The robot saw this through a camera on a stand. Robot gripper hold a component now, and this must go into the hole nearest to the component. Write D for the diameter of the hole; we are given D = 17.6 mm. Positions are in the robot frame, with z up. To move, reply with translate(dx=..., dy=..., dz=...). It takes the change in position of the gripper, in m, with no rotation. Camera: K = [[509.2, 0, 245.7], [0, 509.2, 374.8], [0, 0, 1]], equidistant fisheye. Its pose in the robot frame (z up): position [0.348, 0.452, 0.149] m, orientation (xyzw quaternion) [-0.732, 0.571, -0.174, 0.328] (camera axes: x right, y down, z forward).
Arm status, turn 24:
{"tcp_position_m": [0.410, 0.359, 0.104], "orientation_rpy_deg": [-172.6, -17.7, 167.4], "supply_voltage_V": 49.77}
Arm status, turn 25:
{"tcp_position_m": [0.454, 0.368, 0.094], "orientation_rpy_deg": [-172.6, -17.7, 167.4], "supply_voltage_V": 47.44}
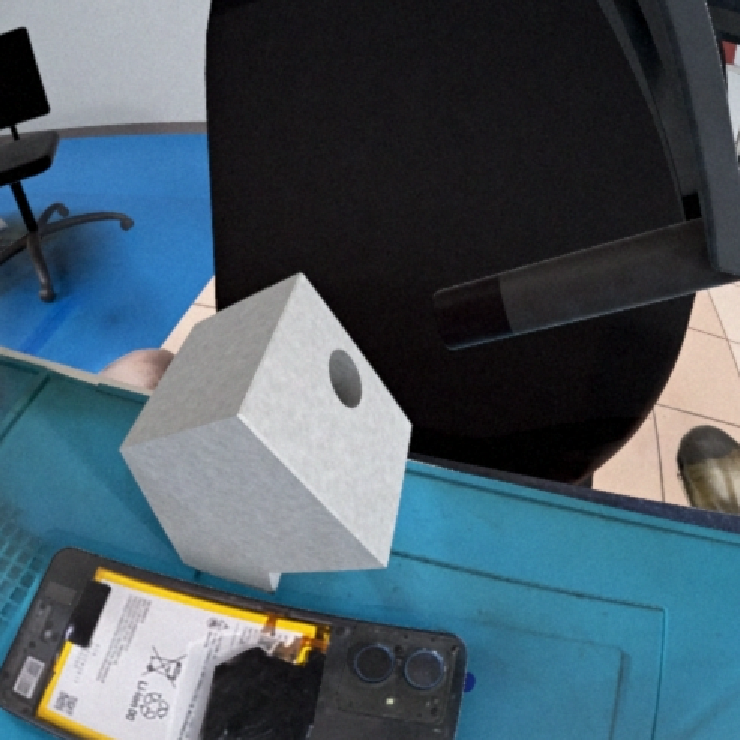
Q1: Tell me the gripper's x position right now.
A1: 0.454

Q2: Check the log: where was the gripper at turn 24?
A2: [0.410, 0.359, 0.104]

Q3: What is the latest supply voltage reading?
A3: 47.44 V

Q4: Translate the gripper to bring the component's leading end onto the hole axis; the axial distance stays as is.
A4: translate(dx=-0.011, dy=0.000, dz=0.000)
